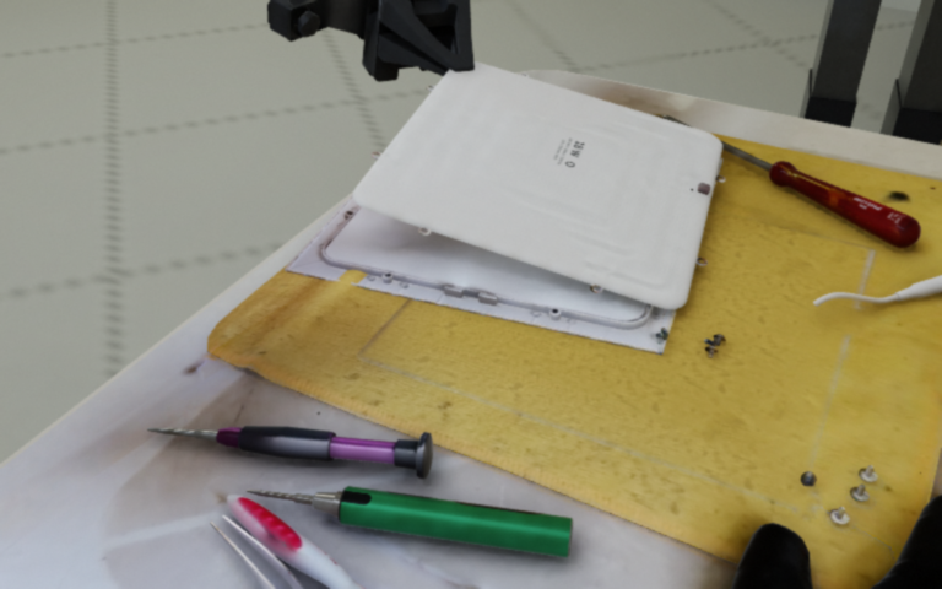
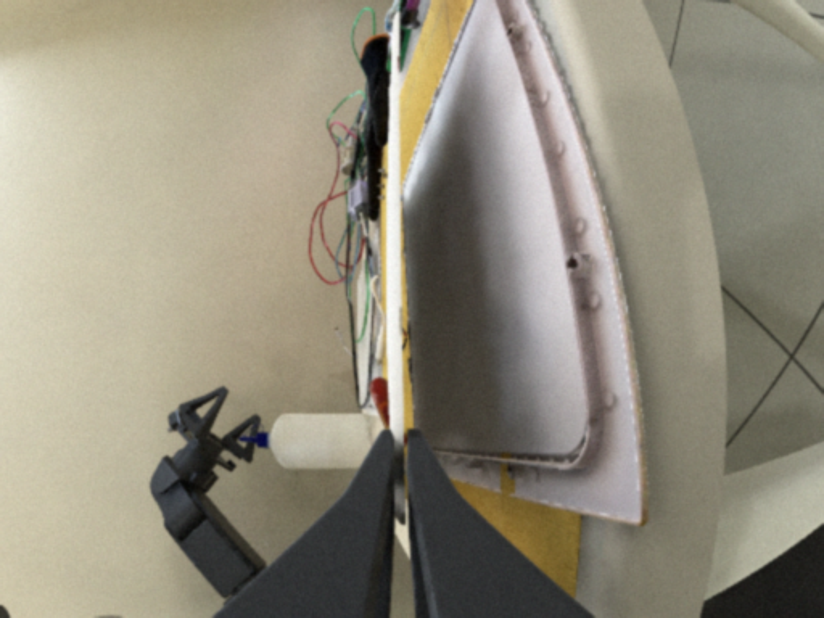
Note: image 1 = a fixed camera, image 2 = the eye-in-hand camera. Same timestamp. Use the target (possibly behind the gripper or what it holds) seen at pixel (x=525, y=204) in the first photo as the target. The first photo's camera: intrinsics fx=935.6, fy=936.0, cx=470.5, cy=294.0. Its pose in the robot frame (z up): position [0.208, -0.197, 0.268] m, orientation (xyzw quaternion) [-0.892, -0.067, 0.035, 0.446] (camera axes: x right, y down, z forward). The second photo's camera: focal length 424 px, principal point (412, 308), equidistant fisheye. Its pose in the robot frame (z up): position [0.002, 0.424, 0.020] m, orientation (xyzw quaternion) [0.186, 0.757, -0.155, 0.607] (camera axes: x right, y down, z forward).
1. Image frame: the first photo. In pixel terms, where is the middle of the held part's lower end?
(554, 168)

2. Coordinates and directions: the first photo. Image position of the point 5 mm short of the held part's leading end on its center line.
(556, 162)

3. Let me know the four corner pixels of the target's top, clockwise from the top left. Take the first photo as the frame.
(431, 112), (713, 157), (657, 336), (302, 260)

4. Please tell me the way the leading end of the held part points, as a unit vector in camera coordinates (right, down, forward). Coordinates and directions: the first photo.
[-0.15, 0.73, 0.67]

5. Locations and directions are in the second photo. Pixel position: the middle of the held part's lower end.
(399, 290)

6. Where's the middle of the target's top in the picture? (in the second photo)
(445, 254)

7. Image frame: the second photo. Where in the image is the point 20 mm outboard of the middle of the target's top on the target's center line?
(406, 253)

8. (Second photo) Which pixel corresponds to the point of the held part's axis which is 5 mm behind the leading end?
(389, 290)

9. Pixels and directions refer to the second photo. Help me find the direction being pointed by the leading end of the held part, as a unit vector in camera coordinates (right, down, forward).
[1.00, -0.01, 0.03]

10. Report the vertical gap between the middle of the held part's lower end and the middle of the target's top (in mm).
21.1 mm

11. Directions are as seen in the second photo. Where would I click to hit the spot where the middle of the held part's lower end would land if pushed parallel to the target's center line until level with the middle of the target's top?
(440, 290)

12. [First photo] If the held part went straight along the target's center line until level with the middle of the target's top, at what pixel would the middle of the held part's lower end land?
(553, 197)

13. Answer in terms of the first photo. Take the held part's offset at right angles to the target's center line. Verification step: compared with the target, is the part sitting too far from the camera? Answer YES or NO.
YES

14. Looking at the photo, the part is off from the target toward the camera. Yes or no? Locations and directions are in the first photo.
No

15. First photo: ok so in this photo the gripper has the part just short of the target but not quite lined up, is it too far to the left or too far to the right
too far to the right

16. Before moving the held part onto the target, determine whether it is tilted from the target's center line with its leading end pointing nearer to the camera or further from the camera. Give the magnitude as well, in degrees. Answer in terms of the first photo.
Further, 5 deg

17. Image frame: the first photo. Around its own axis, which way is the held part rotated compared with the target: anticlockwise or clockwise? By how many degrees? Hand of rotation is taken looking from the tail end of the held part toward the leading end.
Anticlockwise, 1 deg

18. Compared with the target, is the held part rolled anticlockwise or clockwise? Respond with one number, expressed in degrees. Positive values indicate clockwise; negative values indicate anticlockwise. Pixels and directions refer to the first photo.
-1

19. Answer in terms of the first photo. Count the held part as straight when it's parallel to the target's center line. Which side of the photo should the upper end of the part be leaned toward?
The left.

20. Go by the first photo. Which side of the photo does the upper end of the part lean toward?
The right.
